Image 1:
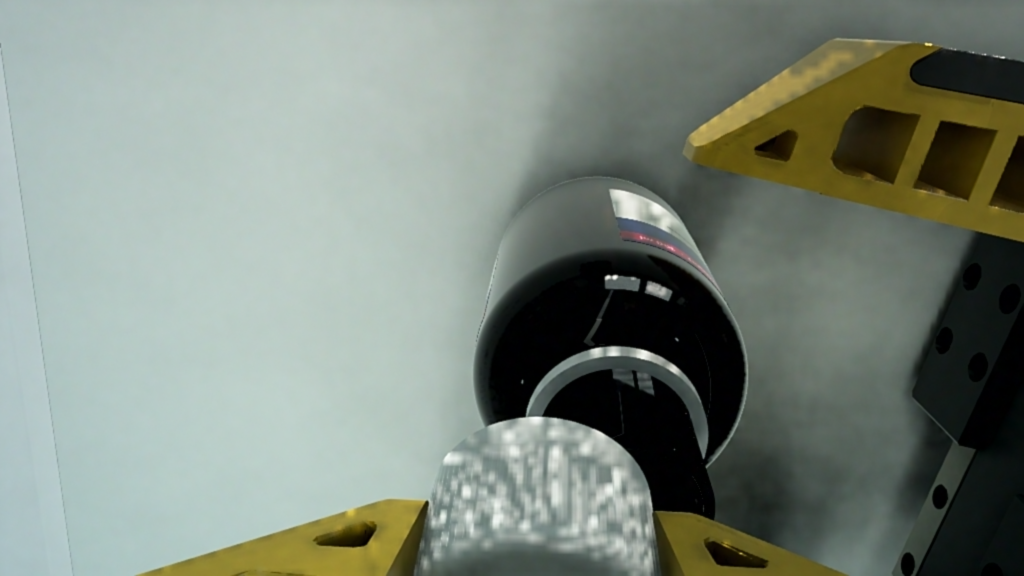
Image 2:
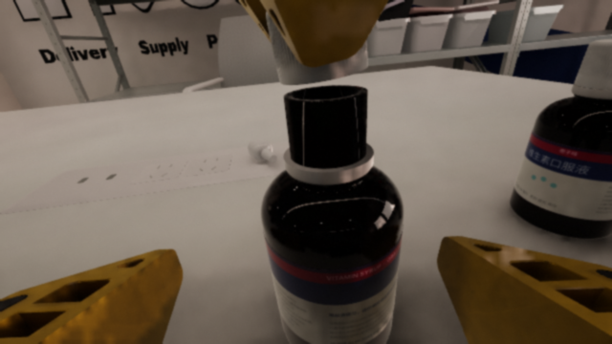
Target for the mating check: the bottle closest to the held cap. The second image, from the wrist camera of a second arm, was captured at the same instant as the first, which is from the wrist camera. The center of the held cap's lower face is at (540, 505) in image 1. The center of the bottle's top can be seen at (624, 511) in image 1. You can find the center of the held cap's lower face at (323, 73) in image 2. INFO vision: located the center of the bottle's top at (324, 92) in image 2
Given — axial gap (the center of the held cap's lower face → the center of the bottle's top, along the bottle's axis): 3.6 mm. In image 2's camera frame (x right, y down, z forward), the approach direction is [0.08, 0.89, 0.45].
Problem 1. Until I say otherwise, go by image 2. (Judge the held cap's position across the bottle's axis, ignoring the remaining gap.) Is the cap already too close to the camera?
No
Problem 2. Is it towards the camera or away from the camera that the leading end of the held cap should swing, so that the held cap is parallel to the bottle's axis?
towards
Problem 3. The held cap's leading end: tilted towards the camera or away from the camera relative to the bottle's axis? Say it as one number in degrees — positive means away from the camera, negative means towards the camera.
2
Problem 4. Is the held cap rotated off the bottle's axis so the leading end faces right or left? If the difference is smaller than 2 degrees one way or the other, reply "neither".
right
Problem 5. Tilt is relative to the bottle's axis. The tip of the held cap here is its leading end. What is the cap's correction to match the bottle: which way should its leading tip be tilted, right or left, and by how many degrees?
Left, 6 degrees
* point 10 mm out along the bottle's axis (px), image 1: (631, 563)
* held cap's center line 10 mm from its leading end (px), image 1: (537, 566)
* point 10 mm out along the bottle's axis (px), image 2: (323, 53)
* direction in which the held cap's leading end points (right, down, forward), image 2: [0.18, 0.86, 0.47]
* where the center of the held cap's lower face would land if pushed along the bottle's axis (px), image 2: (323, 86)
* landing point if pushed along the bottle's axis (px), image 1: (540, 488)
